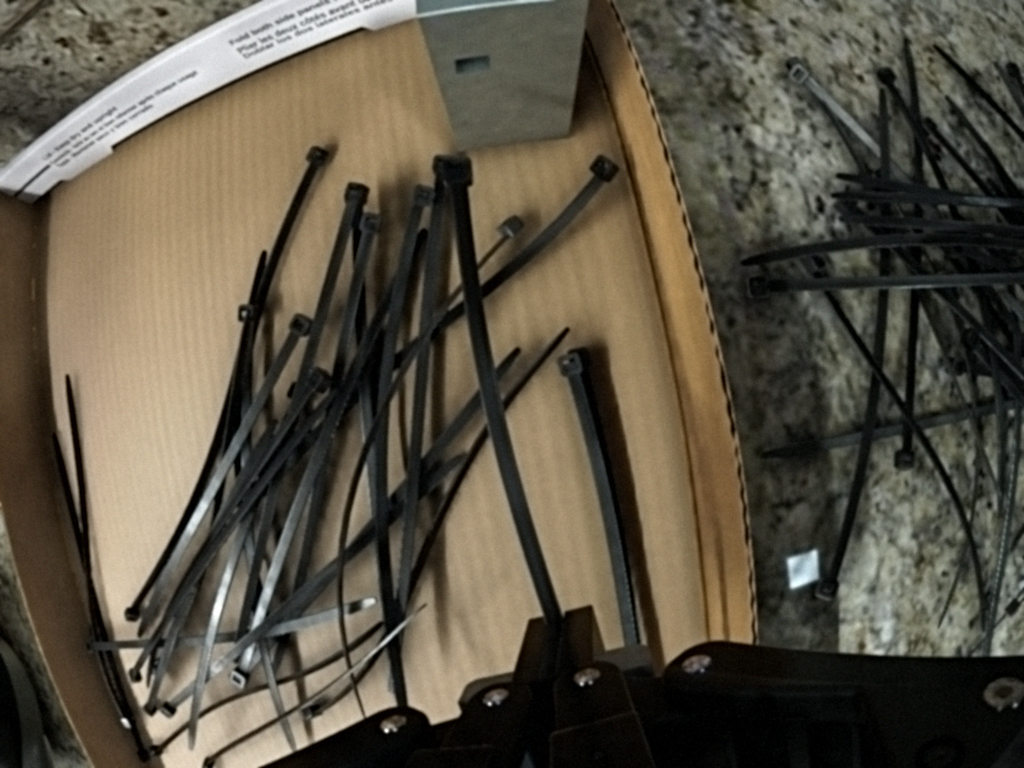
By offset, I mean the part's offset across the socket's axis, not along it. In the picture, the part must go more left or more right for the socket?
More right
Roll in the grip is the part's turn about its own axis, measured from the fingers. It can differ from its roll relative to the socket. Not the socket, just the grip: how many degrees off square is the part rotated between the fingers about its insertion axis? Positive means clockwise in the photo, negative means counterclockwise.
7°
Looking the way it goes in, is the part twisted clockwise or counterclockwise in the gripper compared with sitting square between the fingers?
It's twisted clockwise in the gripper.
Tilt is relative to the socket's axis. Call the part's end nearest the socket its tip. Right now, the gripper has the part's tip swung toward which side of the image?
Left
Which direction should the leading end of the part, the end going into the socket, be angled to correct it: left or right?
right
